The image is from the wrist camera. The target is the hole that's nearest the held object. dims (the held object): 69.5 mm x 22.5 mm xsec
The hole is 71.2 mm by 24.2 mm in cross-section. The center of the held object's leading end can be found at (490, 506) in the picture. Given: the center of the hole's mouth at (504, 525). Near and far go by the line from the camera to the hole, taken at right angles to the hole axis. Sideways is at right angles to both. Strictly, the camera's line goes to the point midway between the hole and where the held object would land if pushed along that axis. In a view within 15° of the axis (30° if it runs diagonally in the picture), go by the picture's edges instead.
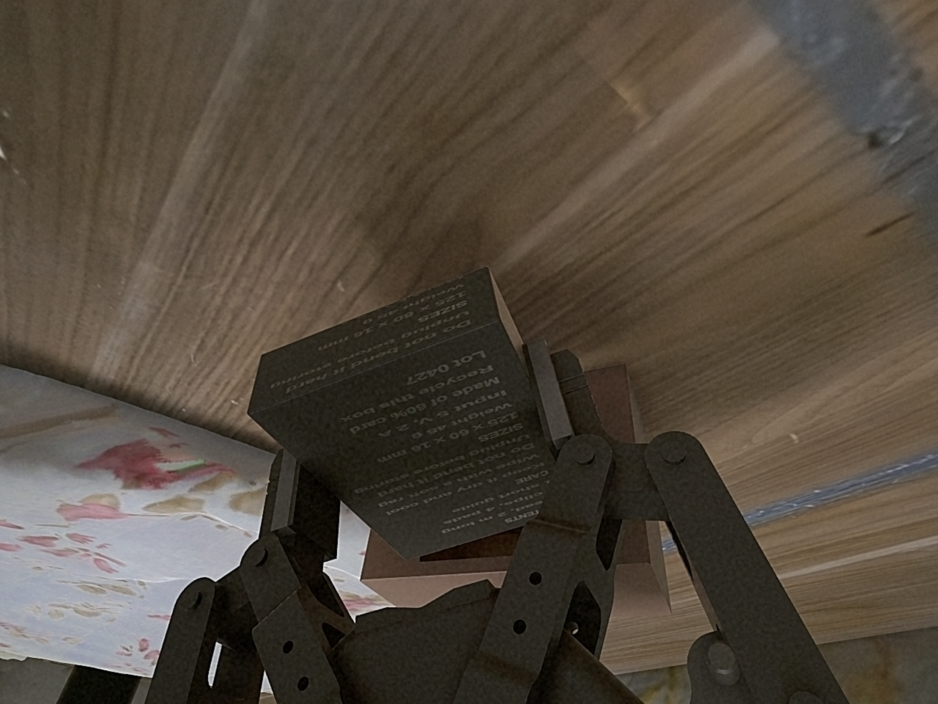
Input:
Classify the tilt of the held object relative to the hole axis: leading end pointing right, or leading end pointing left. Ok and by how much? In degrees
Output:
1° left
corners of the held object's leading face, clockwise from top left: (404, 507), (573, 452), (589, 506), (405, 561)
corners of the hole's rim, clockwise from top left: (427, 505), (593, 487), (597, 549), (419, 562)
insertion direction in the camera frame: [0.38, 0.63, 0.68]
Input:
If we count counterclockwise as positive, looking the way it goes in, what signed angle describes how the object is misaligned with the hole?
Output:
12°
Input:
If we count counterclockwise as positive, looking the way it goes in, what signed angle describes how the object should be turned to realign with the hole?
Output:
-12°
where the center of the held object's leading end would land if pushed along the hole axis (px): (507, 529)
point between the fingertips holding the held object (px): (424, 399)
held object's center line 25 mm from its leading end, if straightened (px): (464, 473)
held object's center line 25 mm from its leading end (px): (464, 471)
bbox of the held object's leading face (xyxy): [404, 452, 589, 561]
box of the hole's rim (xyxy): [419, 487, 597, 562]
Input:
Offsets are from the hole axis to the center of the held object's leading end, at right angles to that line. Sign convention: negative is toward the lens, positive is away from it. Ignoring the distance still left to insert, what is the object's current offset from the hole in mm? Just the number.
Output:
-2.0
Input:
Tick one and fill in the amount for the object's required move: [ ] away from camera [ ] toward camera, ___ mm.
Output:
Away from camera, 2.0 mm
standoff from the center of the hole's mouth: 1.94 cm
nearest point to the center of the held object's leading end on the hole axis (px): (487, 503)
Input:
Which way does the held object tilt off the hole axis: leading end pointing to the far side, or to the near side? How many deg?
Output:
1° to the near side
